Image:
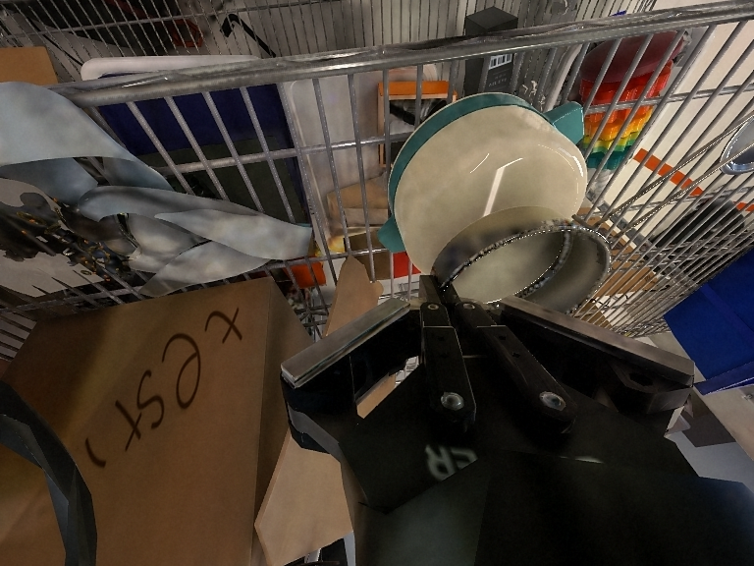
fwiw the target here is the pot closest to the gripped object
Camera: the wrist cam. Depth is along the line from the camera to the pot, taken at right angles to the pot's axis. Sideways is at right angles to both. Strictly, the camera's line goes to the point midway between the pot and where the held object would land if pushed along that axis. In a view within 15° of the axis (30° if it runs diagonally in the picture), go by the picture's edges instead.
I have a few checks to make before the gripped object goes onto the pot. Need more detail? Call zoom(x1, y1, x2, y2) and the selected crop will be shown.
zoom(350, 0, 690, 340)
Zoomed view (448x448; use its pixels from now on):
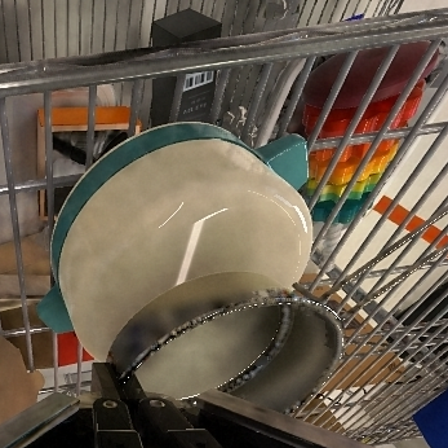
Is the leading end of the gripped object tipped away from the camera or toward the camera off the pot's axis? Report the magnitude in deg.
5° away
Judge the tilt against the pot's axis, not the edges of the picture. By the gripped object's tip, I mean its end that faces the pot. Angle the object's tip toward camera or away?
toward
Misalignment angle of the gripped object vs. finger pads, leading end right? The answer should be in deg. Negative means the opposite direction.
-8
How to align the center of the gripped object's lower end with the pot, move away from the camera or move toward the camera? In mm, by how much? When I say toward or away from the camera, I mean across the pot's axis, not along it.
1 mm toward
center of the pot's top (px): [193, 308]
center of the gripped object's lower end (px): [192, 348]
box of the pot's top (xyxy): [89, 206, 306, 373]
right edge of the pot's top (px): [306, 243]
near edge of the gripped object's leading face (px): [157, 293]
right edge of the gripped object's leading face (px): [285, 297]
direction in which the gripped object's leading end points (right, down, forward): [-0.13, -0.73, 0.67]
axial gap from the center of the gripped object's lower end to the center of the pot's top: 20 mm
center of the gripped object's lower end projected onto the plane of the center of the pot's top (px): [176, 319]
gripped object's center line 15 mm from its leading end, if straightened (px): [206, 372]
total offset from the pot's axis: 10 mm
